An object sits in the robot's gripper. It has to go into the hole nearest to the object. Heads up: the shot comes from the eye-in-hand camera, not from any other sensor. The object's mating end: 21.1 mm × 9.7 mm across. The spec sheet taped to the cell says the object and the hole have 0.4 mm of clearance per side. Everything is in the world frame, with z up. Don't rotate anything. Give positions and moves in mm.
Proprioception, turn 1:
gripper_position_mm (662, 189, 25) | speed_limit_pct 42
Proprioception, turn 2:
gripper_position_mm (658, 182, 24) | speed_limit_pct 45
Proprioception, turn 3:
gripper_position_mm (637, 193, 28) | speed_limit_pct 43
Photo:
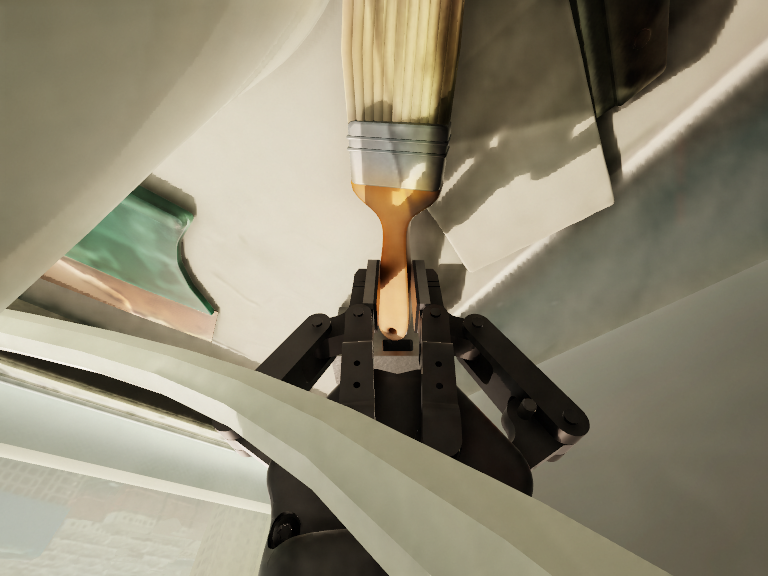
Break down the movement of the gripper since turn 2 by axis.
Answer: (-21, 11, 4)
